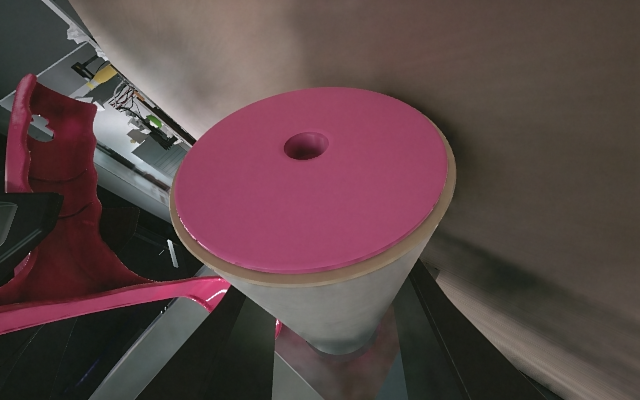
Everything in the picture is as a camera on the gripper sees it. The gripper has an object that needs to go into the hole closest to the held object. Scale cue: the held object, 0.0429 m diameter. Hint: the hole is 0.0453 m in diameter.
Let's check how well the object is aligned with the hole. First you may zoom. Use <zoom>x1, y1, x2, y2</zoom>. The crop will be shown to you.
<zoom>60, 50, 410, 400</zoom>
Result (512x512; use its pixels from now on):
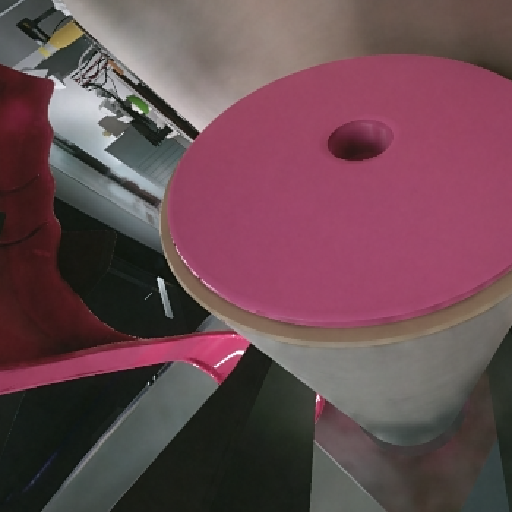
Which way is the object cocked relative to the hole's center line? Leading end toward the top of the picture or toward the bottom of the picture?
Down
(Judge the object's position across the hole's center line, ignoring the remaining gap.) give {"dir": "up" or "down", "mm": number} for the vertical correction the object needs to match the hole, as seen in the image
{"dir": "down", "mm": 4}
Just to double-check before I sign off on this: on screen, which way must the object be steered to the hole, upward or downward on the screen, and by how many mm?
Downward, 4 mm
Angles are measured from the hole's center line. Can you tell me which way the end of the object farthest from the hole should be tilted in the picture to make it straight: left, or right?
Left
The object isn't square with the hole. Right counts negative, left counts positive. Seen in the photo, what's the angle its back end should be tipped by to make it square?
2°
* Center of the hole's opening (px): (406,381)
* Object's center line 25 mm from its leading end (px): (400,350)
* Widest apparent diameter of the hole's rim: 139 px
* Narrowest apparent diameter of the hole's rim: 122 px
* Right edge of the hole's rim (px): (469,382)
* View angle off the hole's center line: 7 degrees
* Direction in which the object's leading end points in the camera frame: [0.11, 0.63, 0.77]
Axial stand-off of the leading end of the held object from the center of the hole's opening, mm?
Can't tell exactly from nearly end-on: roughly 0 to 12 mm. A side view would settle it.
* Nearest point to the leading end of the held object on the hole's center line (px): (405,383)
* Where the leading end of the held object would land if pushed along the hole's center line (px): (405,370)
